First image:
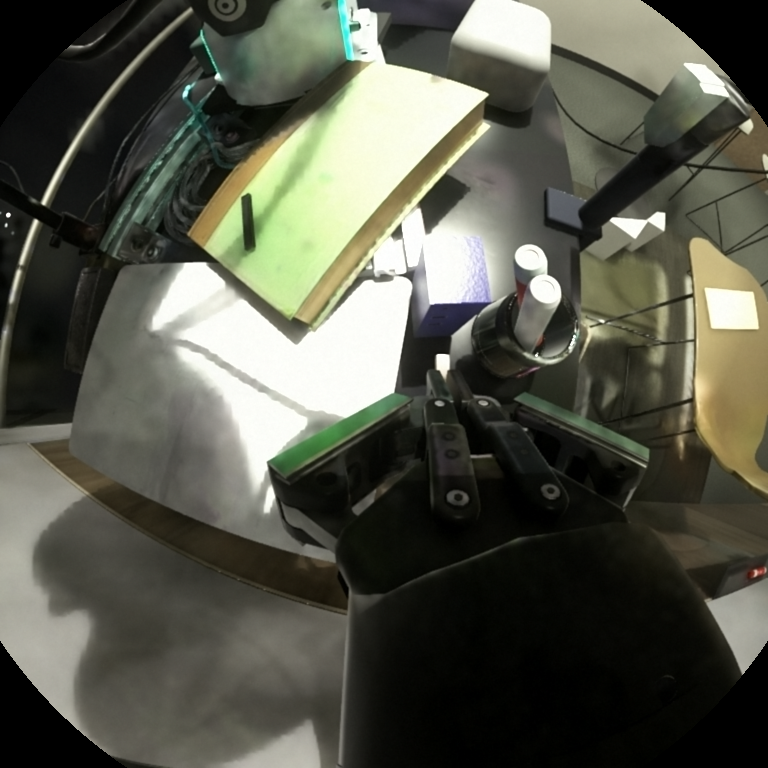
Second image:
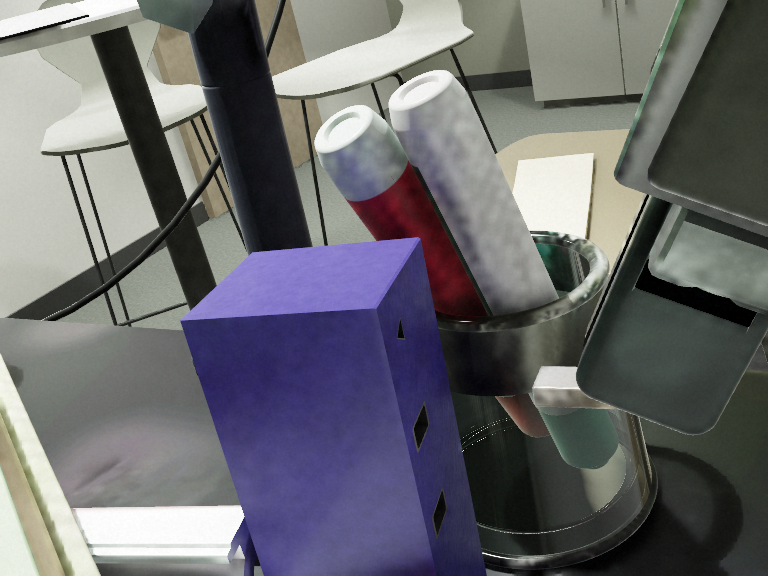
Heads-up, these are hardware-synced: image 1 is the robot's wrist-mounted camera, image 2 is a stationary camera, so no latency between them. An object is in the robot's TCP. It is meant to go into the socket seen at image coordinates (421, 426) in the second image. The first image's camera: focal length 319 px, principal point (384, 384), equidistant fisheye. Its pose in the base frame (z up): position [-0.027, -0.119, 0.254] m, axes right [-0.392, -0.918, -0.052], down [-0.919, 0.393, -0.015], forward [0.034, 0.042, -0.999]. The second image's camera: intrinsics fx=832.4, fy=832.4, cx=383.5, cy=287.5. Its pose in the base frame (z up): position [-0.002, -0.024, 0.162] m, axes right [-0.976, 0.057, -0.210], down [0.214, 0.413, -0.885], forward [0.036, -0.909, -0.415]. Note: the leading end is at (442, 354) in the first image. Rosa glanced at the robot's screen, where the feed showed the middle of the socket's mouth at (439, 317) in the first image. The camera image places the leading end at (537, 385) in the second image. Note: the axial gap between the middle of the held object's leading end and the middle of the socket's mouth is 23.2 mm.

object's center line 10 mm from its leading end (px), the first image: (442, 373)
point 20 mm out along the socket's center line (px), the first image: (442, 351)
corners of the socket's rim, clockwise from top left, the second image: (424, 403), (428, 424), (418, 449), (413, 428)
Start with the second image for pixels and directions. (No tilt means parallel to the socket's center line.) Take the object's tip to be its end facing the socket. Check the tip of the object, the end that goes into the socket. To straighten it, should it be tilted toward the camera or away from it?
Toward the camera
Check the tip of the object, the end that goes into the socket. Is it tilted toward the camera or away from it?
Away from it
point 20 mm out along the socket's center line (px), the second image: (527, 425)
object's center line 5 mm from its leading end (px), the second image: (566, 386)
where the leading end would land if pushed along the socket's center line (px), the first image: (438, 313)
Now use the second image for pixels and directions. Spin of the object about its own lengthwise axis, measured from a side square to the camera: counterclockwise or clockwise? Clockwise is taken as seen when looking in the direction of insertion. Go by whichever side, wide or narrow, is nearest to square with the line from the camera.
counterclockwise
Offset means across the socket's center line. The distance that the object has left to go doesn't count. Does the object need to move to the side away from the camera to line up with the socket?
Yes
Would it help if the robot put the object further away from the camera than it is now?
Yes
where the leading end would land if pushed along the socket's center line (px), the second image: (409, 389)
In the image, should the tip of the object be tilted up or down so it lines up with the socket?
down
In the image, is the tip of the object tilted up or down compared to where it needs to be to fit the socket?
up
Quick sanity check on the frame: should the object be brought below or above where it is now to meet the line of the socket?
Below
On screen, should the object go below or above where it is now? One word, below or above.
below
